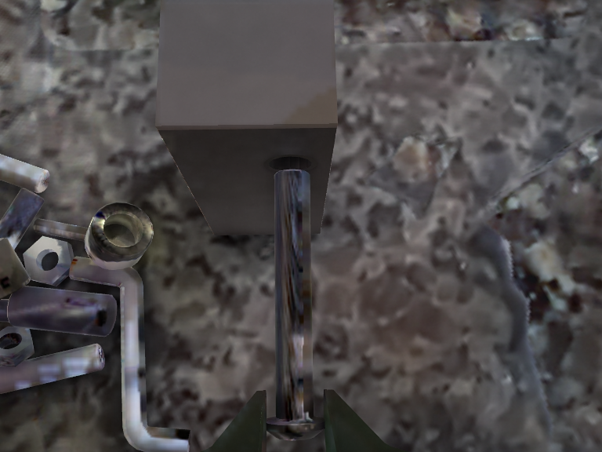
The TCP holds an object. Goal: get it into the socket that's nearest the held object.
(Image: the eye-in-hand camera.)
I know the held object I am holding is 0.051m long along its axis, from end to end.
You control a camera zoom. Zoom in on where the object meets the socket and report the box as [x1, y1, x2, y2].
[190, 100, 390, 300]
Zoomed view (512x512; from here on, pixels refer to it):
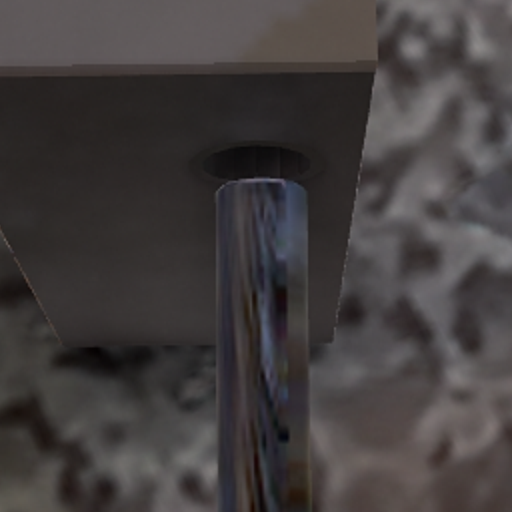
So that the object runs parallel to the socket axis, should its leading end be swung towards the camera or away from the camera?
Away
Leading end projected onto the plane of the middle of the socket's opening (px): [261, 175]
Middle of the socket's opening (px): [256, 165]
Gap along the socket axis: 0.9 mm
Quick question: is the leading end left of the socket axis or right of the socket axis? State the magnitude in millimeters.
0.3 mm right
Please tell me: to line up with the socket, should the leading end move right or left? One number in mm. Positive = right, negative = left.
-0.3
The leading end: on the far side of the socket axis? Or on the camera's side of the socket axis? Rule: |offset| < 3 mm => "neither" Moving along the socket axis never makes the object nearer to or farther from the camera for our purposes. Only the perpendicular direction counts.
neither
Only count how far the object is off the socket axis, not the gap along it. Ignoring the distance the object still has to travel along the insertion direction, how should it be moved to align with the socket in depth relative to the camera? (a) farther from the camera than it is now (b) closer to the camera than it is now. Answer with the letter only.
b
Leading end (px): [261, 187]
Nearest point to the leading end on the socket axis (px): [256, 176]
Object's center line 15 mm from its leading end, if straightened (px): [264, 377]
